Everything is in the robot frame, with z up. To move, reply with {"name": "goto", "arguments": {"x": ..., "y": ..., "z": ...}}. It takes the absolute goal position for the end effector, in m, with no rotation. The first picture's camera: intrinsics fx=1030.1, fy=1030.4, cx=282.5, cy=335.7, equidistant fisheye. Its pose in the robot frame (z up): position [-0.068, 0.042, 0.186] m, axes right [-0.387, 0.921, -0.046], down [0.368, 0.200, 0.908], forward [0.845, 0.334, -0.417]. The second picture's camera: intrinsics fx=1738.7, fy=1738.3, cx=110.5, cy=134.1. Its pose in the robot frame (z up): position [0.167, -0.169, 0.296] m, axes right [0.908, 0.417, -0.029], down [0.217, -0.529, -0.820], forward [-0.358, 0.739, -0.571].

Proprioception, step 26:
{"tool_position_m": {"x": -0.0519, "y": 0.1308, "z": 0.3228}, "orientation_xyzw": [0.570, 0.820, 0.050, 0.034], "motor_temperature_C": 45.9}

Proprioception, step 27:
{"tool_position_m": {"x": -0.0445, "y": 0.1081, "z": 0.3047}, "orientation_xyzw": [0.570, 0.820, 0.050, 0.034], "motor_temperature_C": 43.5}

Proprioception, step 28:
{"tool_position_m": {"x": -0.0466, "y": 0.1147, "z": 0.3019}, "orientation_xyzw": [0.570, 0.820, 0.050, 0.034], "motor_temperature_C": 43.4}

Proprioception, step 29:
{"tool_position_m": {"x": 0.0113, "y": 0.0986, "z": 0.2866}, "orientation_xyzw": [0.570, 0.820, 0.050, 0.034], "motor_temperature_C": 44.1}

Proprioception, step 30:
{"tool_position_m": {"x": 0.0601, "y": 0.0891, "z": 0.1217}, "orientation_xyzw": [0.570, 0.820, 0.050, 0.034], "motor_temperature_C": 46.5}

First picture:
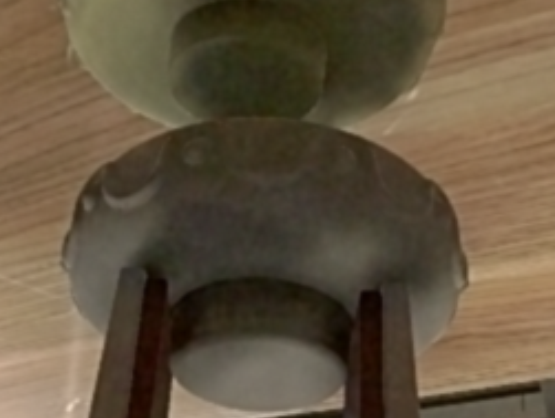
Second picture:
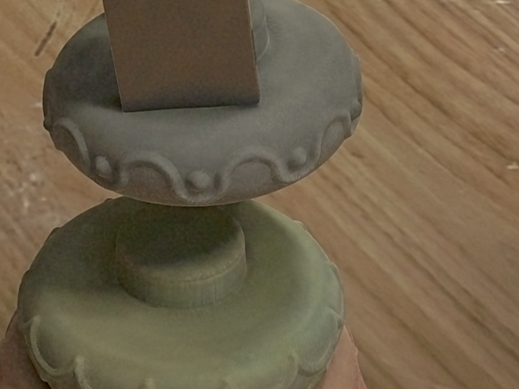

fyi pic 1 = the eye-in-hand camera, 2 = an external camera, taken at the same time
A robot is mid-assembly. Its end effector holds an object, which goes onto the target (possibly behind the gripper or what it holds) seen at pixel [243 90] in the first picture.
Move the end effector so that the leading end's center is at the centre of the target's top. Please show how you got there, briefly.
Now at {"x": 0.0601, "y": 0.0891, "z": 0.1217}
Move by {"x": -0.0027, "y": -0.0065, "z": -0.0226}
x: 0.0601 - 0.0027 = 0.0574
y: 0.0891 - 0.0065 = 0.0826
z: 0.1217 - 0.0226 = 0.0991
So: {"name": "goto", "arguments": {"x": 0.0574, "y": 0.0826, "z": 0.0991}}
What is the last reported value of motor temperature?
46.5 C
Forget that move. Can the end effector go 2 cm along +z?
{"name": "goto", "arguments": {"x": 0.0601, "y": 0.0891, "z": 0.1417}}
